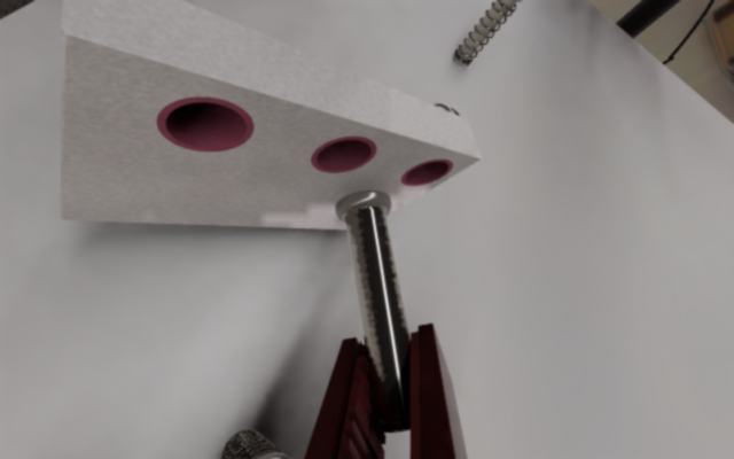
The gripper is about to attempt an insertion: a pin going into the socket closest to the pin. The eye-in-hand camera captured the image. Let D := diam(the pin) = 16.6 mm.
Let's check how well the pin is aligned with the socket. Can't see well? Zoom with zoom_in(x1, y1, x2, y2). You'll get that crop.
zoom_in(190, 90, 540, 440)
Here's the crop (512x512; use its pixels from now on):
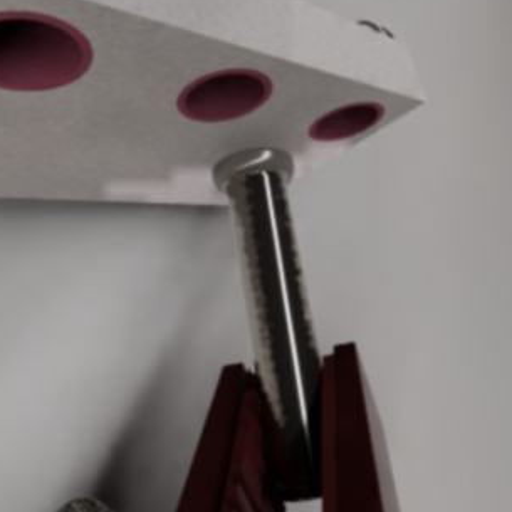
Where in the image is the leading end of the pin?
[251, 164]
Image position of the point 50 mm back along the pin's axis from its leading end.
[299, 429]
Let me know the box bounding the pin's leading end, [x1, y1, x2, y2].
[211, 145, 292, 180]
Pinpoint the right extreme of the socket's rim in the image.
[264, 88]
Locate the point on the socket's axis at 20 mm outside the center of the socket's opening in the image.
[245, 183]
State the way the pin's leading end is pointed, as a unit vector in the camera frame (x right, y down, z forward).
[-0.17, -0.94, 0.31]
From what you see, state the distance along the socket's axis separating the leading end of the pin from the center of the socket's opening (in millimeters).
16.2 mm
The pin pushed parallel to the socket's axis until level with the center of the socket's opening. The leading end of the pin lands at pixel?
[234, 94]
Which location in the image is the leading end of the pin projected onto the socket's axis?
[241, 166]
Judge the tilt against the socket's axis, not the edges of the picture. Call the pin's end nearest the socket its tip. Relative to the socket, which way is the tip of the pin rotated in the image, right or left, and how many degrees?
Right, 3 degrees
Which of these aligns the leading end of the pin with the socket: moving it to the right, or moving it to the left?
left
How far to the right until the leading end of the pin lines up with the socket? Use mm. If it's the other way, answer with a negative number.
-2.1
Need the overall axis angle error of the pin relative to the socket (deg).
3°
